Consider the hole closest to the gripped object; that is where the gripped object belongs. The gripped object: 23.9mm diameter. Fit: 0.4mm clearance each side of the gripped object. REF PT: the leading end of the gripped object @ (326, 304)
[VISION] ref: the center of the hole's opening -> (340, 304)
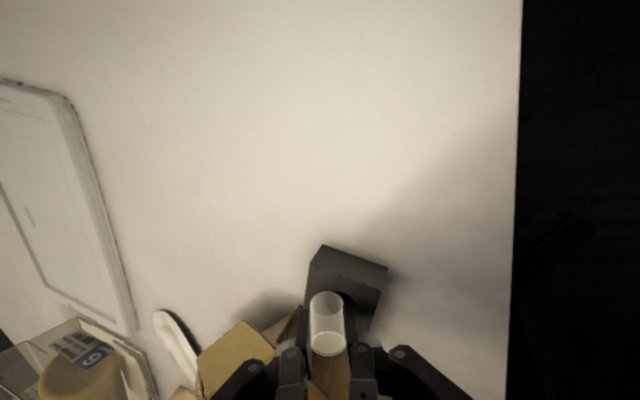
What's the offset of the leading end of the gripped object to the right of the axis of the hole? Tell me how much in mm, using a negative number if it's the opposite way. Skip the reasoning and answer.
-9

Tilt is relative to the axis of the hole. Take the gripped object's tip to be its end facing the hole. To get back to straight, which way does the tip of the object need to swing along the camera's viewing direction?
Toward the camera

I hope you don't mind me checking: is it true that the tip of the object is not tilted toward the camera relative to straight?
Yes

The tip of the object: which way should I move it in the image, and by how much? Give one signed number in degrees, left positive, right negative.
-21°
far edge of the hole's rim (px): (335, 315)
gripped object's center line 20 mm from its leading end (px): (327, 327)
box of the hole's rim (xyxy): [324, 291, 356, 318]
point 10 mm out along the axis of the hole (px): (335, 315)
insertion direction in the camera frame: [0.37, -0.40, 0.84]
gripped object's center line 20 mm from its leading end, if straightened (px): (316, 325)
